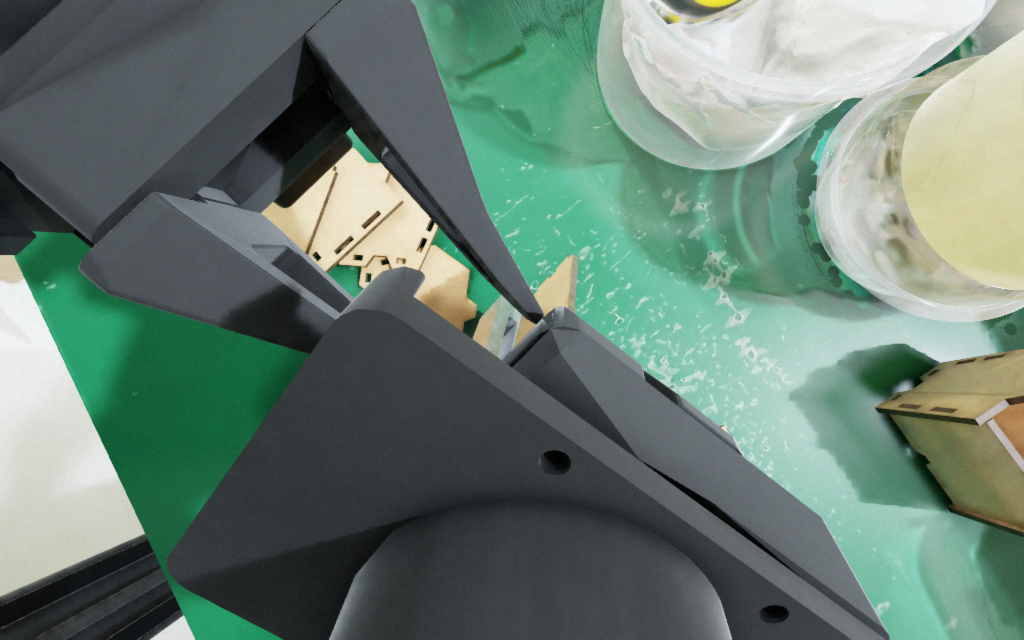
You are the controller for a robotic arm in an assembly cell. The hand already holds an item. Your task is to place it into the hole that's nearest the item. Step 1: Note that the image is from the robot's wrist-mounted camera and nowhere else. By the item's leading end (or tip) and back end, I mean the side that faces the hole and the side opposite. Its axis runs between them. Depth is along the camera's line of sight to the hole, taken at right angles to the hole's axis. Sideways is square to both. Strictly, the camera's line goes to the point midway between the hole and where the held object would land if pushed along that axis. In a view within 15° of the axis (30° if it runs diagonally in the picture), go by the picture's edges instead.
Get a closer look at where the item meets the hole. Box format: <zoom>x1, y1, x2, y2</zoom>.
<zoom>380, 220, 630, 470</zoom>
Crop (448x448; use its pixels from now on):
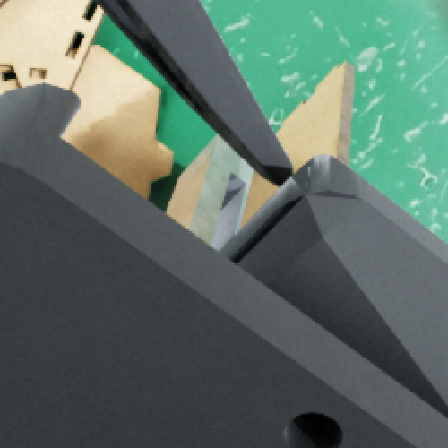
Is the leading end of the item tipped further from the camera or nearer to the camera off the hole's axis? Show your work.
Leading end at (248, 216)
30 mm back along its center line: (342, 121)
If it were straight, that would be at (343, 118)
The difference has a component of 2.7 px nearer to the camera
At about 1.57 px/mm, that's 2.7 / 1.57 = 1.7 mm
Its back end leans asin(1.7 / 30) = 3° that way, so its leading end points further from the camera
Answer: further
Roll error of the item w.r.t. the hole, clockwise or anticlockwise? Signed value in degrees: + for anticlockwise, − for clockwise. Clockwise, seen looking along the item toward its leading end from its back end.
1
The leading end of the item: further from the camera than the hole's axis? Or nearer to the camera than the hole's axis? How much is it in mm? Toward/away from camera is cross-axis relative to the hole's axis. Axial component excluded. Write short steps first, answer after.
Leading end at (248, 216), hole at (222, 244)
Gap along the axis ≈ 5.6 mm
Pushed straight in, it lands at (232, 233)
Its miss has a component of 15.6 px further from the camera
Scale that way ≈ 2.25 px/mm
Offset = 15.6 / 2.25 = 6.9 mm
Answer: further, 6.9 mm
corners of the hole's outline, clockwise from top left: (231, 171), (246, 183), (210, 340), (189, 326)
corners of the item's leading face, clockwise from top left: (258, 151), (267, 158), (236, 297), (224, 289)
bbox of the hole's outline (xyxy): [189, 171, 246, 340]
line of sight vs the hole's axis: 61 deg
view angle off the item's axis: 60 deg
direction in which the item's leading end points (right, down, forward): [-0.61, 0.64, 0.48]
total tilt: 3 deg
